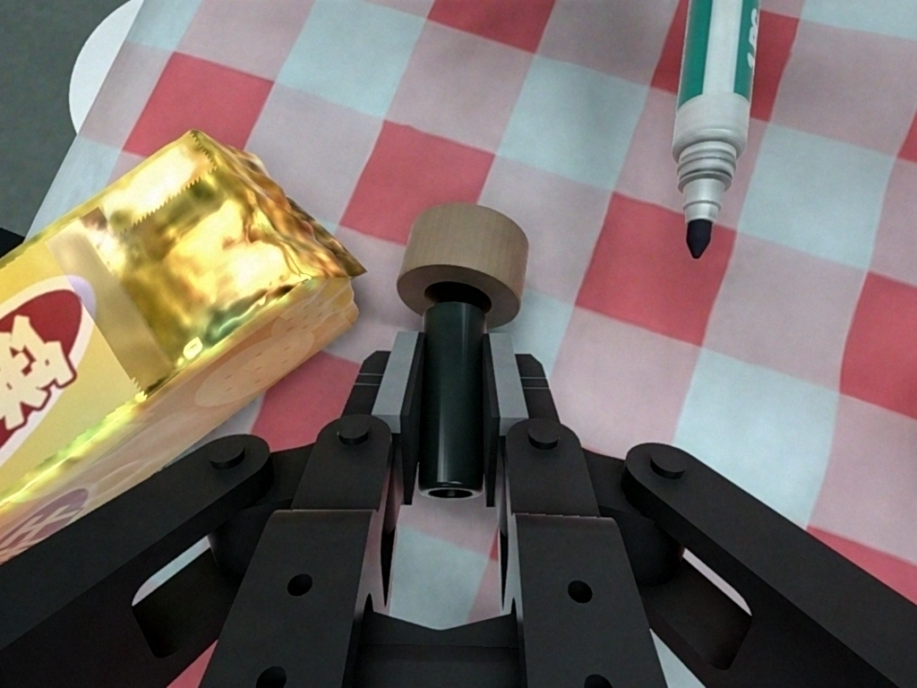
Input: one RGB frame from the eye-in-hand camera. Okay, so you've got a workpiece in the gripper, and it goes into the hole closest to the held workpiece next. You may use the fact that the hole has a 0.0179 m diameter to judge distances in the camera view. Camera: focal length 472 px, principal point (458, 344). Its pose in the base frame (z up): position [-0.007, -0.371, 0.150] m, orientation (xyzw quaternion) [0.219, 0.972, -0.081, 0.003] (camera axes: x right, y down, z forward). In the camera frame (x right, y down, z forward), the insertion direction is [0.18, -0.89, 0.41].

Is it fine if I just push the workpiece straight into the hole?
Not yet. Tilt the workpiece's rear end 8.8° left and 4.8° farther from the camera, pivoting on its leading end. Then guide it straight in.

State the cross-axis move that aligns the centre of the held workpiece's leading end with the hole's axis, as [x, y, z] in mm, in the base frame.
[0.0, -0.1, 0.2]

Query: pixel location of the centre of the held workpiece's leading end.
(454, 318)

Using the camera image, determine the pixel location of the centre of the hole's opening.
(457, 300)

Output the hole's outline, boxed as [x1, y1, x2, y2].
[423, 281, 491, 317]

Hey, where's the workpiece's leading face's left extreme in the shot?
(422, 315)

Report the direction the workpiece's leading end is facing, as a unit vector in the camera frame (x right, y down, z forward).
[0.02, -0.88, 0.48]

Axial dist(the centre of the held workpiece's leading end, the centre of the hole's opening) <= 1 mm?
no

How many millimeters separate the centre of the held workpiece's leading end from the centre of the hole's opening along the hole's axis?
5.1 mm

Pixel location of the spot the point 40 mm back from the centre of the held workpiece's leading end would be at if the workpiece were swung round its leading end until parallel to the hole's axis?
(421, 475)

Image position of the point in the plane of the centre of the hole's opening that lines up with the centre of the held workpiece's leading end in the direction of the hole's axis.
(457, 301)
